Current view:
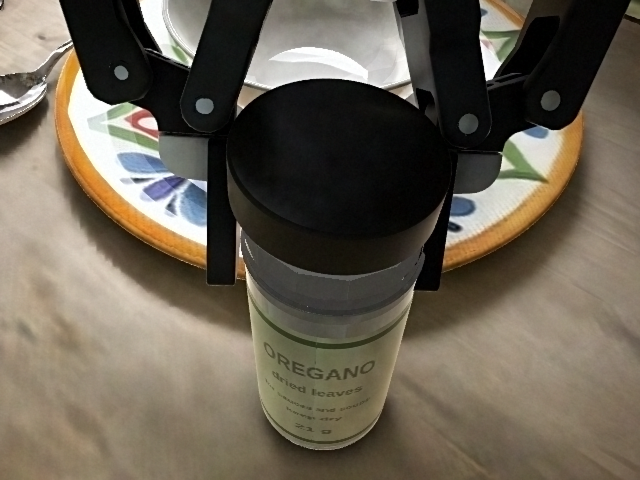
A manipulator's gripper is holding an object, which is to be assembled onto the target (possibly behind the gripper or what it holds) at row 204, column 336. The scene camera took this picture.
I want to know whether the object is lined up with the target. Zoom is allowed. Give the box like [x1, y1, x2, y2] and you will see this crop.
[180, 50, 490, 360]
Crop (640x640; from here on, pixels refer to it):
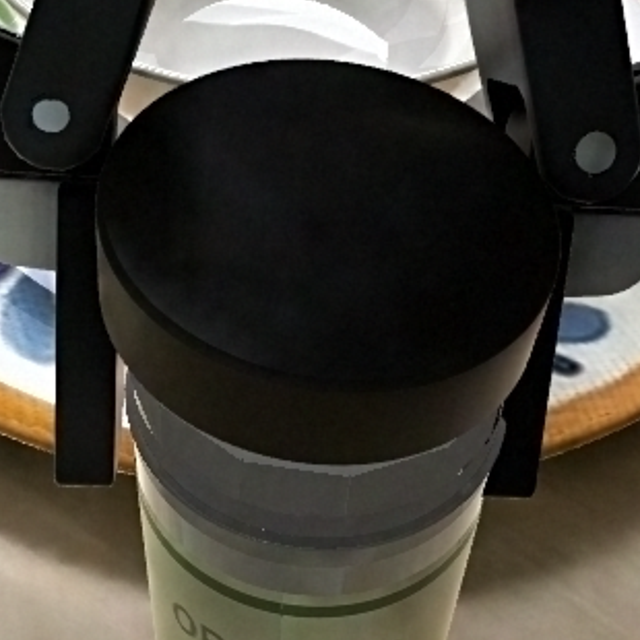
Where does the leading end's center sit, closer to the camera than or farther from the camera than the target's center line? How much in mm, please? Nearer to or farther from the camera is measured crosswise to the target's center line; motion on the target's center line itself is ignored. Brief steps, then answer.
Leading end at (318, 287), target at (322, 318)
Gap along the axis ≈ 2.5 mm
Pushed straight on, it lands at (317, 302)
Its miss has a component of 15.1 px farther from the camera
Scale that way ≈ 6.34 px/mm
Offset = 15.1 / 6.34 = 2.4 mm
=> Farther, 2.4 mm
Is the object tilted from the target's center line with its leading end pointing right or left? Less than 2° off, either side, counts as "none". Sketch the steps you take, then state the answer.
Leading end at (318, 287)
10 mm back along its center line: (329, 226)
If it were straight, that would be at (324, 225)
The difference has a component of 5.1 px right
At about 9.12 px/mm, that's 5.1 / 9.12 = 0.6 mm
Its top leans asin(0.6 / 10) = 3° that way, so its leading end points left
=> Left
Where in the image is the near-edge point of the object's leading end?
(302, 467)
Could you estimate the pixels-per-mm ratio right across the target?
8.6
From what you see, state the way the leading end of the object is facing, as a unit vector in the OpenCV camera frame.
[-0.10, 0.61, 0.79]
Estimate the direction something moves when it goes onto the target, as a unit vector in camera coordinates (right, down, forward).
[-0.04, 0.62, 0.78]
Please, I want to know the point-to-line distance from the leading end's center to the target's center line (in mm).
2.5 mm
